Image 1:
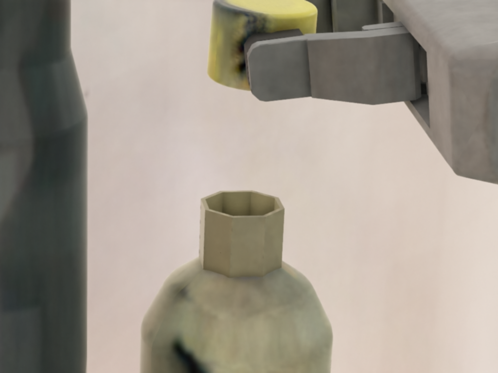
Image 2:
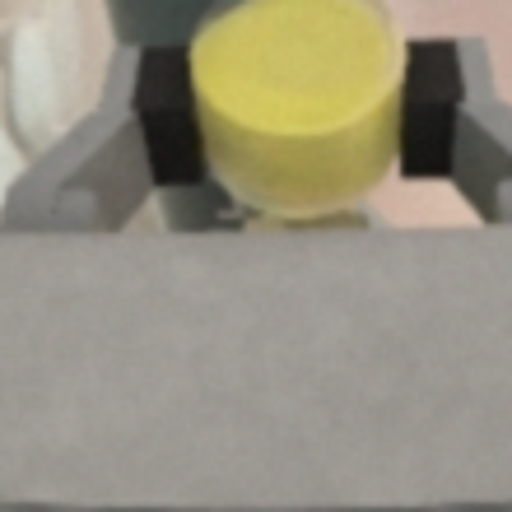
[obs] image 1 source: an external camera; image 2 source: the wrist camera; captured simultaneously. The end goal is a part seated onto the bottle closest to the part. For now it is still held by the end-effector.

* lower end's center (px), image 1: (259, 79)
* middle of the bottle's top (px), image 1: (242, 203)
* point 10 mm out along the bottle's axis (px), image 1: (243, 174)
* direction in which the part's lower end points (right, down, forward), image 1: [-0.07, 0.94, 0.33]
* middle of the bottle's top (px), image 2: (307, 241)
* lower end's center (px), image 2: (302, 135)
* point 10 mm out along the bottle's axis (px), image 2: (306, 216)
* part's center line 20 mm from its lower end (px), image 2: (298, 64)
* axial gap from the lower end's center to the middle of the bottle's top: 42.6 mm
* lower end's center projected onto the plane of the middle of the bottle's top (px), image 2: (307, 257)
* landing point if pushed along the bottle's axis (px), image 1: (253, 203)
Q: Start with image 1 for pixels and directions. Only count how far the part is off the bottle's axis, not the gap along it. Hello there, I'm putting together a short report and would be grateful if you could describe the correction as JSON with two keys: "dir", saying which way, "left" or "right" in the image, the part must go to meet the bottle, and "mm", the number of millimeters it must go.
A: {"dir": "left", "mm": 3.8}
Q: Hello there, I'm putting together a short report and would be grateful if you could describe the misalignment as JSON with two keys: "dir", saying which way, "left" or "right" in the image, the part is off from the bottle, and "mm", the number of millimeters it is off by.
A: {"dir": "right", "mm": 3.8}
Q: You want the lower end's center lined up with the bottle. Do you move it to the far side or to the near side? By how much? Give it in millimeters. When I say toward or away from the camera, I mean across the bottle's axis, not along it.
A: near side, 0.3 mm
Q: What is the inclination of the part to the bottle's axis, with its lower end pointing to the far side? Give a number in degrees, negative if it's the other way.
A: 0
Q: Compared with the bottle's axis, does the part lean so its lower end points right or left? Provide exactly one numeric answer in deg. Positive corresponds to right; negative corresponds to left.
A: -2
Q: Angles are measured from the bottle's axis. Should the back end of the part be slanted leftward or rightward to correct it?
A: It should be slanted leftward.
